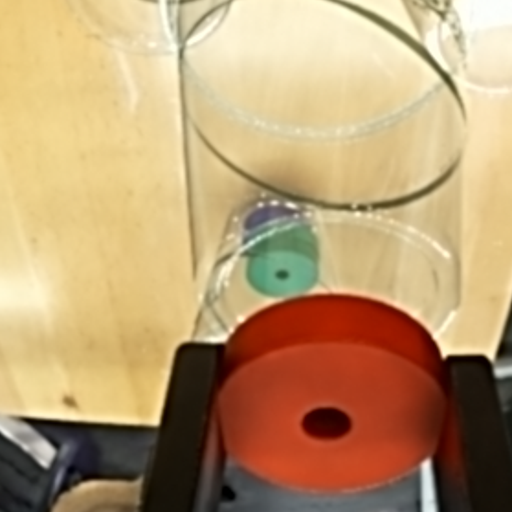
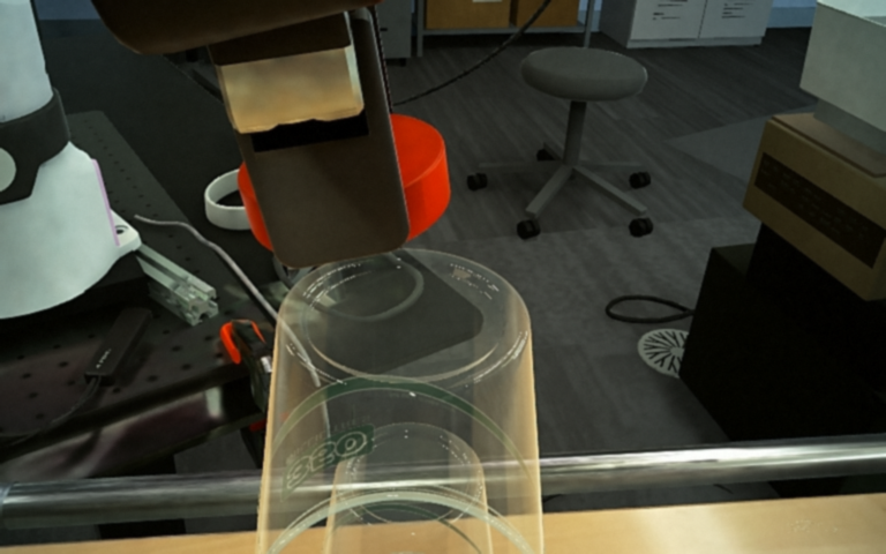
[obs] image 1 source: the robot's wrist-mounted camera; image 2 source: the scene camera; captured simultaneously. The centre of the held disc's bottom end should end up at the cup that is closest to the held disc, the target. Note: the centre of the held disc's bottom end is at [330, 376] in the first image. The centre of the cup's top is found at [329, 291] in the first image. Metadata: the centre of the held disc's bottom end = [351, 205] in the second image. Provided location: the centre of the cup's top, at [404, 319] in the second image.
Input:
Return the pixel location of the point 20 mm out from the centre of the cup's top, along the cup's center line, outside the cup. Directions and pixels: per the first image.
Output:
[332, 376]
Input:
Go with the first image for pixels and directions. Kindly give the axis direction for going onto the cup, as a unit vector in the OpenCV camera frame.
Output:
[-0.03, -0.61, 0.79]
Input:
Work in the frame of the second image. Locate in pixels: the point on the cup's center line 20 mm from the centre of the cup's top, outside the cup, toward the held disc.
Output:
[405, 235]
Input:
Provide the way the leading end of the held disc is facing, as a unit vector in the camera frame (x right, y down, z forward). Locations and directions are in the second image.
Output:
[0.12, 0.81, 0.57]
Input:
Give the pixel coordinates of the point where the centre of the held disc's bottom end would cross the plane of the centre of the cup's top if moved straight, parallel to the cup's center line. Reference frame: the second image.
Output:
[354, 323]
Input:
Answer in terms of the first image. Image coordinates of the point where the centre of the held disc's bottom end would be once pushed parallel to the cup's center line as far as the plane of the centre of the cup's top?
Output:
[326, 255]
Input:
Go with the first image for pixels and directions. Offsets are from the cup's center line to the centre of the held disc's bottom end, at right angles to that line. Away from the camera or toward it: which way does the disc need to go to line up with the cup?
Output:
away
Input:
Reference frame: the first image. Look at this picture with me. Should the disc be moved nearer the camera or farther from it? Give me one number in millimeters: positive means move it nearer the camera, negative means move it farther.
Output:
-10.3 mm
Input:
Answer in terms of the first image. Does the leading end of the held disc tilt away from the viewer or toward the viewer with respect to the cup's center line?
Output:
Away
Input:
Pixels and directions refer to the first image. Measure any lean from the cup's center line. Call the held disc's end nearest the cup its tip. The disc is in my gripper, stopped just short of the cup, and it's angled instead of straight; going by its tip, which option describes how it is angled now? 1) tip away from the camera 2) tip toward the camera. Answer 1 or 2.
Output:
1
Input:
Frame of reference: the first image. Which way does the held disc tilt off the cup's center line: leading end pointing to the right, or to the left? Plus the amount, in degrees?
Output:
Right, 1°
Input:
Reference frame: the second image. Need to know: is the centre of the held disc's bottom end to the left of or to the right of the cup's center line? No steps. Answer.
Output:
Left
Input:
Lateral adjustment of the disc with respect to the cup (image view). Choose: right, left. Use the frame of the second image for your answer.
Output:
Right
